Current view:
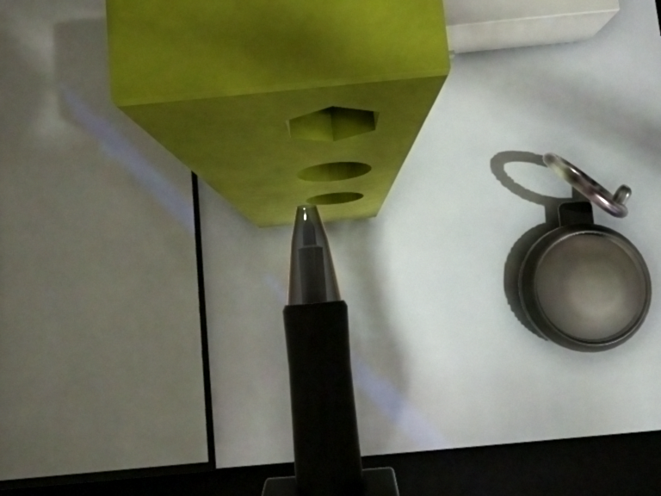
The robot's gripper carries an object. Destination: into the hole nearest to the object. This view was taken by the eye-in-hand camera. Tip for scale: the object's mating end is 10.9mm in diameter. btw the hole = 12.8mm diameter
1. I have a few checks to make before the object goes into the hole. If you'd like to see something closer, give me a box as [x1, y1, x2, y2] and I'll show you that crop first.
[120, 80, 480, 440]
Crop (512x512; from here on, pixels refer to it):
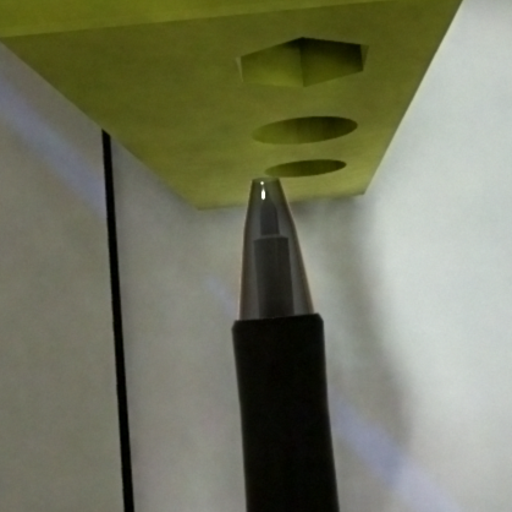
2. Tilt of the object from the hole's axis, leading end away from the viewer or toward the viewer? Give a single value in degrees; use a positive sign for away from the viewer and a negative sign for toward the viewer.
-0.4
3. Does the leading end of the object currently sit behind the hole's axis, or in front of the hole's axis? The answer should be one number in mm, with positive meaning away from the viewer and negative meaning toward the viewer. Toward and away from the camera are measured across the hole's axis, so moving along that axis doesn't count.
3
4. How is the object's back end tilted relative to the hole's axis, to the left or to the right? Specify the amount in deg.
0.4° left
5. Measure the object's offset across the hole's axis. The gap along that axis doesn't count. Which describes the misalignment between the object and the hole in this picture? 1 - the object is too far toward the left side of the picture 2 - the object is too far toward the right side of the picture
1
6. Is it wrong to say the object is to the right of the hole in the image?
Yes
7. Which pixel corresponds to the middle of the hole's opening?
(304, 131)
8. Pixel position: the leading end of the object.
(265, 179)
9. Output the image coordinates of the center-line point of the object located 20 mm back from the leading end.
(279, 341)
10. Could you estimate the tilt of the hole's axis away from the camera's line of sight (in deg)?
76.0
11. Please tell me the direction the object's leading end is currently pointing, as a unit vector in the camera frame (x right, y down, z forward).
[-0.09, -0.99, 0.09]
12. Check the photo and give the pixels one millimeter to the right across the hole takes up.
8.3
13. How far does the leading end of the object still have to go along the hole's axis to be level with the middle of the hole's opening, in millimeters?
5 mm
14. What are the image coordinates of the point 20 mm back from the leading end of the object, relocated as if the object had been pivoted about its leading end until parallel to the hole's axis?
(280, 341)
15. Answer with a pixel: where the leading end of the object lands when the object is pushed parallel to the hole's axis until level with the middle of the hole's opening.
(262, 142)
